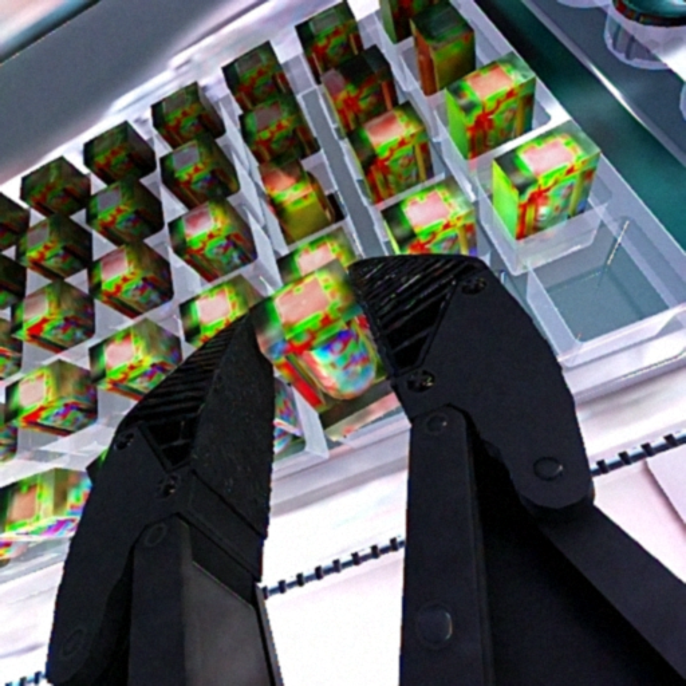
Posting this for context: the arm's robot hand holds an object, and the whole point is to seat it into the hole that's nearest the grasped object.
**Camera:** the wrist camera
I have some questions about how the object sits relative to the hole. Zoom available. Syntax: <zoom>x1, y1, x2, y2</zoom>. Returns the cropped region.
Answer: <zoom>220, 200, 500, 480</zoom>
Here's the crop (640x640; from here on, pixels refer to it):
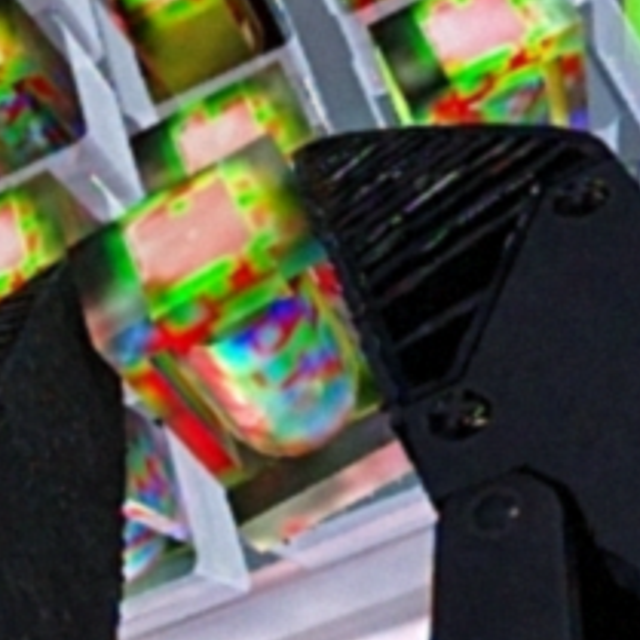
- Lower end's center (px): [322, 433]
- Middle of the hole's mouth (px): [319, 404]
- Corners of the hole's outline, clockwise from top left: [188, 349], [388, 263], [471, 467], [245, 554]
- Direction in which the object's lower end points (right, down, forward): [0.37, 0.57, 0.74]
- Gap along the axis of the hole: 5.6 mm
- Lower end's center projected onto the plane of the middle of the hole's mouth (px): [331, 442]
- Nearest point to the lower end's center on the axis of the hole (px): [310, 394]
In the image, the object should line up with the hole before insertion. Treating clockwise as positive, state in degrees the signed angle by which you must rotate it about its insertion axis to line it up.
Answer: +9°
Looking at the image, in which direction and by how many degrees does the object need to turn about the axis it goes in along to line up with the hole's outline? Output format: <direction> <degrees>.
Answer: clockwise 9
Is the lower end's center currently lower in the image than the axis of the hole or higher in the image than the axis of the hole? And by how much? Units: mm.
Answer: Lower, 7.1 mm
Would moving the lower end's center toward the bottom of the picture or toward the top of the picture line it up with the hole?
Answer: Up
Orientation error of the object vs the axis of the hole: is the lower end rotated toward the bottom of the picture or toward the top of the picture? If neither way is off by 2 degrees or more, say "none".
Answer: Down
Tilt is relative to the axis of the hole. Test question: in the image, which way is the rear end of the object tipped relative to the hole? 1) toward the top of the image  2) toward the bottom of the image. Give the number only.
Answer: 1
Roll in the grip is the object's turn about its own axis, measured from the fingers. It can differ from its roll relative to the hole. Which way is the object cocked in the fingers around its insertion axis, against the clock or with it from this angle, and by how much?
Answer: Against the clock, 8°
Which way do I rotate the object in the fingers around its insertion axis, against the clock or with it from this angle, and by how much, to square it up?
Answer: With the clock, 8°
